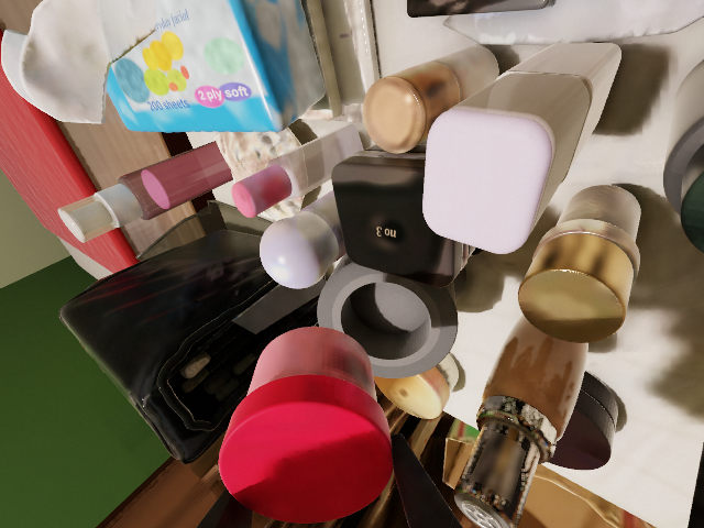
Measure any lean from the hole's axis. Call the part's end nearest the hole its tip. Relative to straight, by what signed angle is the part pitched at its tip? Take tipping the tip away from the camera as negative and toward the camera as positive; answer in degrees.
-5°
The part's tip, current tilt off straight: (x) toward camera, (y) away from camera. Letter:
y
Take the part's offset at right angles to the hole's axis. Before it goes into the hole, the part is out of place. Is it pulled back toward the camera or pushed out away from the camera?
Pulled back
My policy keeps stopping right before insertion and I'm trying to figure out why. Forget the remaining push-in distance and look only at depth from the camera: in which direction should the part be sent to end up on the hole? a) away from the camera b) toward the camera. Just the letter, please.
a
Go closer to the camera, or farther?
Farther.
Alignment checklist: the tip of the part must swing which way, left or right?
right
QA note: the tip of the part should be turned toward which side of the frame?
Right
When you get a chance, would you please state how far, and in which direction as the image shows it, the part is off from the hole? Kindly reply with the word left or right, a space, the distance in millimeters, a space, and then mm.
left 24.6 mm
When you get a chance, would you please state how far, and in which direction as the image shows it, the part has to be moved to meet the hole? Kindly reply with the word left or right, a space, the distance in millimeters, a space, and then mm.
right 24.6 mm
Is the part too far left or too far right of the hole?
left
